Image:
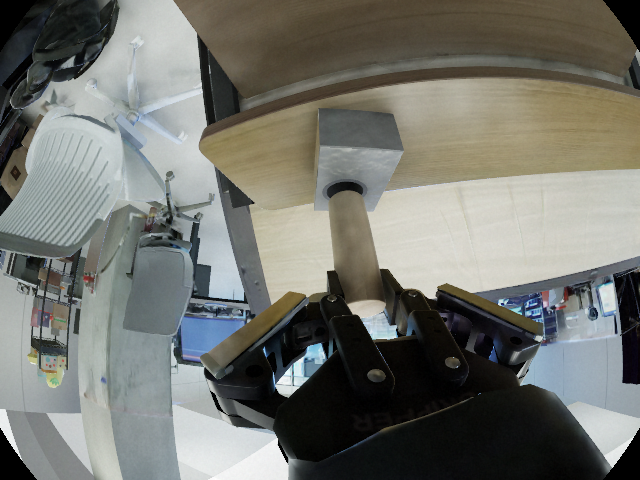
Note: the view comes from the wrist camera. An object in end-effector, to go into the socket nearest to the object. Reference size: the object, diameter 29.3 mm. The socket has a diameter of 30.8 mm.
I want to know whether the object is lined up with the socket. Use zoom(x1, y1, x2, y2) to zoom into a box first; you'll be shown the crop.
zoom(240, 150, 440, 350)
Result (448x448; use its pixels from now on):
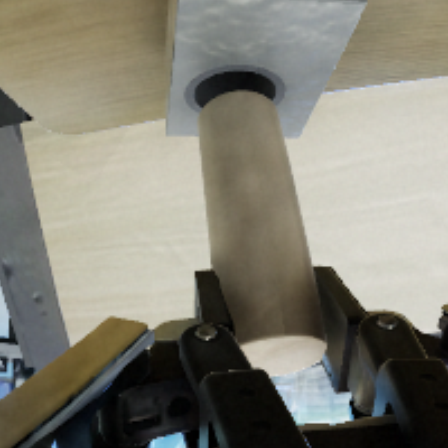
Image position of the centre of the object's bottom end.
(237, 120)
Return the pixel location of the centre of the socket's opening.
(235, 94)
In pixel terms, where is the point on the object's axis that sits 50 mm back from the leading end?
(256, 236)
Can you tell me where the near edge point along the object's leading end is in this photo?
(234, 89)
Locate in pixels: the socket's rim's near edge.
(233, 70)
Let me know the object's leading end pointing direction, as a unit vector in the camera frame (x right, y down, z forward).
[-0.05, -0.79, 0.61]
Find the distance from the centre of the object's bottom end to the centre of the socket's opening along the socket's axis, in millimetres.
13 mm
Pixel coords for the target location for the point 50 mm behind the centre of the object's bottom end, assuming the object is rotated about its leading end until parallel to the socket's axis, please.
(247, 255)
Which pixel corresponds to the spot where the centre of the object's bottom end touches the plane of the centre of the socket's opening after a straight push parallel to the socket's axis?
(235, 90)
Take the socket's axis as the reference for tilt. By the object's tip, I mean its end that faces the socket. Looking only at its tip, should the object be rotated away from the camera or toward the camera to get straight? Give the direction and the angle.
Toward the camera, 16°
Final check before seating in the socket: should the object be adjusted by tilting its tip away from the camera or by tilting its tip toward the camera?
It should be adjusted by tilting its tip 16° toward the camera.
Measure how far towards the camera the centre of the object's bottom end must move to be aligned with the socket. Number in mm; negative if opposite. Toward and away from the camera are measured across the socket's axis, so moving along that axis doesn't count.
-3
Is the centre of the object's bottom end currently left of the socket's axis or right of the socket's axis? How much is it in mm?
0 mm
